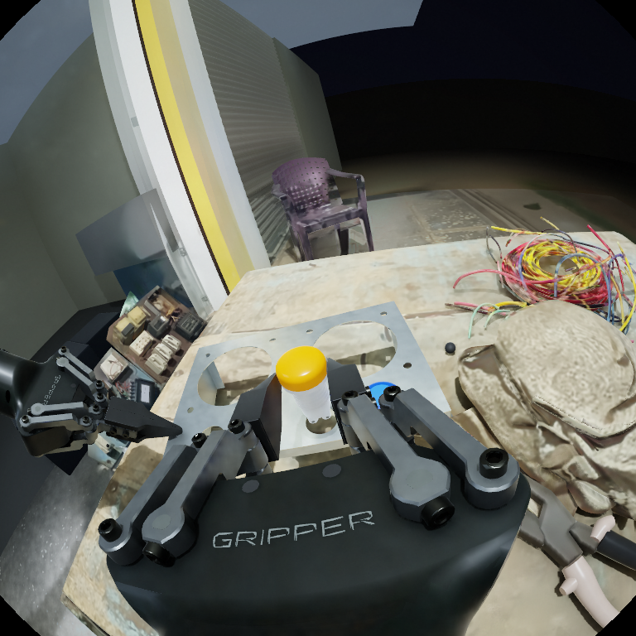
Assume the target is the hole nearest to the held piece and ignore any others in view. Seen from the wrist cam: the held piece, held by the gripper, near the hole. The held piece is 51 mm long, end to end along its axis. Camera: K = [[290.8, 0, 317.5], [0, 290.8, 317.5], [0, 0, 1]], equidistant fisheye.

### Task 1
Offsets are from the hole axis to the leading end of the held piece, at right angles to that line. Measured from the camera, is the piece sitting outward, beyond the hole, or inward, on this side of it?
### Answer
Inward
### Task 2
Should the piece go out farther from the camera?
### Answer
Yes
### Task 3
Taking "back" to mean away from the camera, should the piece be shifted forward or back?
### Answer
back
